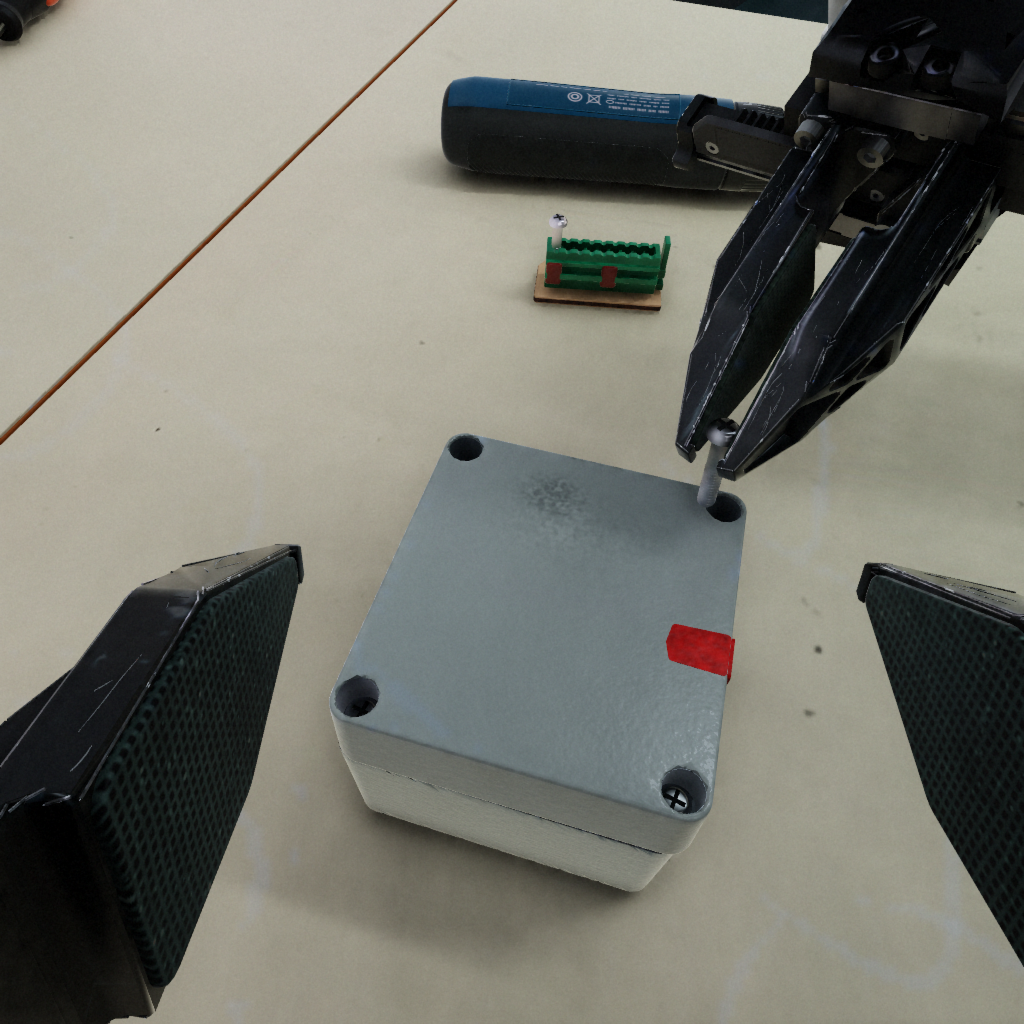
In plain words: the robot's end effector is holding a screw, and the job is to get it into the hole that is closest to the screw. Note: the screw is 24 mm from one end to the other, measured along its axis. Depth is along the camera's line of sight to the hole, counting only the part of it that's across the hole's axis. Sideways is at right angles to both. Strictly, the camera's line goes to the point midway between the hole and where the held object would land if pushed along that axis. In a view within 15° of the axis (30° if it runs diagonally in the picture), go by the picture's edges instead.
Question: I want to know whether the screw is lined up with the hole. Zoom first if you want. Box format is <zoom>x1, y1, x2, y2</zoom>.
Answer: <zoom>640, 410, 780, 550</zoom>
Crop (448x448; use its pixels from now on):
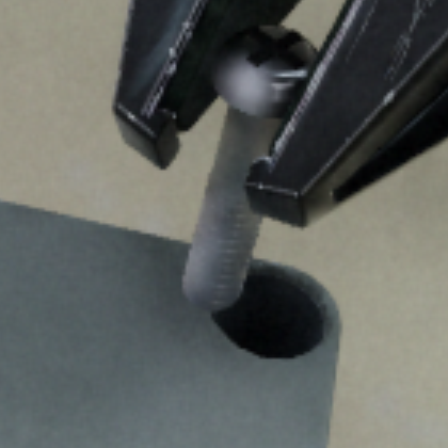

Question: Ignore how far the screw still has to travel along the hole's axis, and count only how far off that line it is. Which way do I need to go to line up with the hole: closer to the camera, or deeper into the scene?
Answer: Deeper into the scene.

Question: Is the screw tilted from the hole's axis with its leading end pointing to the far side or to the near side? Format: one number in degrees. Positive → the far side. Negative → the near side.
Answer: -1

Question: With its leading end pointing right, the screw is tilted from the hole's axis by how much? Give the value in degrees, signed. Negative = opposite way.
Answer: 3

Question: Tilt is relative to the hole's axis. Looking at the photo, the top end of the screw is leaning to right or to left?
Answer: left
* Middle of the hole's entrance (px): (269, 311)
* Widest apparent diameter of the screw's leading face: 60 px
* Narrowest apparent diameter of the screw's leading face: 43 px
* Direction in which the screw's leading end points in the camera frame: [0.02, 0.65, 0.76]
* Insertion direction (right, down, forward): [-0.03, 0.62, 0.79]
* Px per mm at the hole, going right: 14.2
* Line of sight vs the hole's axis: 42 degrees
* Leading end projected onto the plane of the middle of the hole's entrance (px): (201, 315)
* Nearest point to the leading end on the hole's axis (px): (278, 290)
